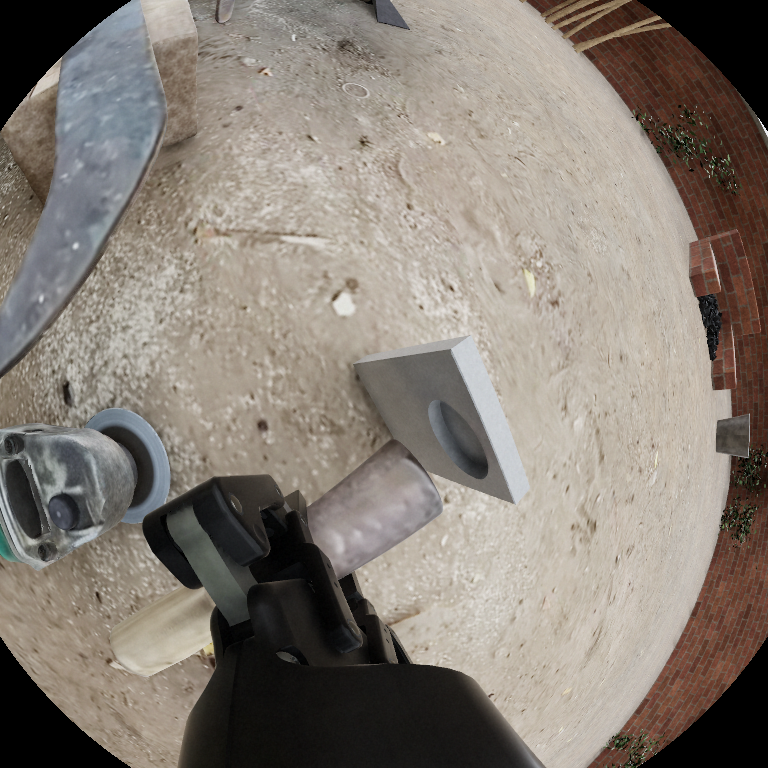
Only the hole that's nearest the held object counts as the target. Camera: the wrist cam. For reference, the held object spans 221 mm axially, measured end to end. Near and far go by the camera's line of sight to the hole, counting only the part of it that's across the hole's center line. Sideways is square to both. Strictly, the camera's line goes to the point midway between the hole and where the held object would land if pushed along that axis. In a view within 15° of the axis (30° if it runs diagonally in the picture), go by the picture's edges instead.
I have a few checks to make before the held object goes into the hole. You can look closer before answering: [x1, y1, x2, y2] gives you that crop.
[60, 320, 500, 760]
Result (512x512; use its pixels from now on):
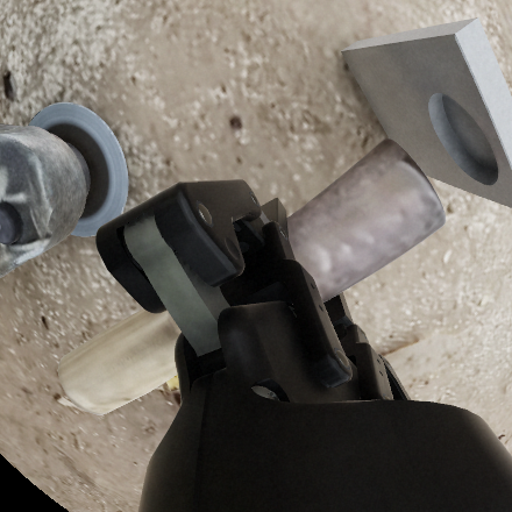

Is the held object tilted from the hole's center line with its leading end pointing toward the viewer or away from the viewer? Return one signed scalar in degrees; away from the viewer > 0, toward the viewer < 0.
0

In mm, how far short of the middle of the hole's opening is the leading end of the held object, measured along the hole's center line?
28.2 mm

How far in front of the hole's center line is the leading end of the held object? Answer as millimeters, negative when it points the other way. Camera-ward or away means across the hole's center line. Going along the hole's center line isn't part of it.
-14.4

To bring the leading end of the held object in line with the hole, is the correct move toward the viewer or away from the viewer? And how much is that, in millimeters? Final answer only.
14.4 mm toward

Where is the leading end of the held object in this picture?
(414, 182)

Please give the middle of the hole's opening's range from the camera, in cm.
18.6 cm

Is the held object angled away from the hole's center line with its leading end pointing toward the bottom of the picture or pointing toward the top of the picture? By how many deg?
2° down

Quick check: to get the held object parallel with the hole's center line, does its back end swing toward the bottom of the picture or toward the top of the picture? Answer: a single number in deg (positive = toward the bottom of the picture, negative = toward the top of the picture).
2

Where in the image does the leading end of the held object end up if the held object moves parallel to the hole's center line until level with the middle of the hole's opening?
(453, 149)

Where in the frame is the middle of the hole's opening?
(462, 141)

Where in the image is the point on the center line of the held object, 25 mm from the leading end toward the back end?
(375, 212)

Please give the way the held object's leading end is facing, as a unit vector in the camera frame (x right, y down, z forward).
[0.78, -0.50, 0.38]
